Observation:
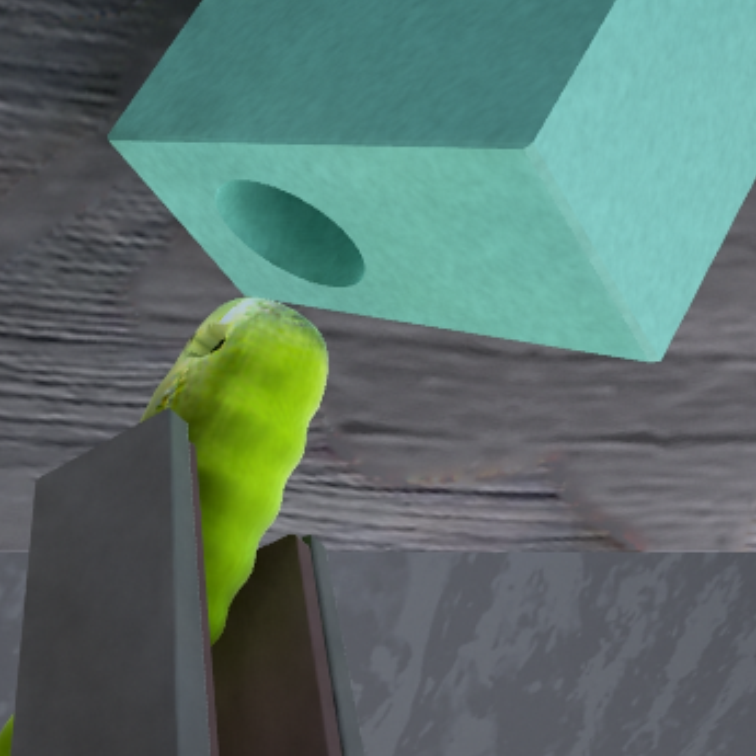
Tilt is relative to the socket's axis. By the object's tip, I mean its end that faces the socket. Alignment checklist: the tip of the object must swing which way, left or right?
right

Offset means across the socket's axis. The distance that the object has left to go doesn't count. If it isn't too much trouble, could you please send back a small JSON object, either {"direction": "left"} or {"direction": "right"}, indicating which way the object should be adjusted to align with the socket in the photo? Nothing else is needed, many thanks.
{"direction": "left"}

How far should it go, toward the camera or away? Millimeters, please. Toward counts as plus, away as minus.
-3.4 mm
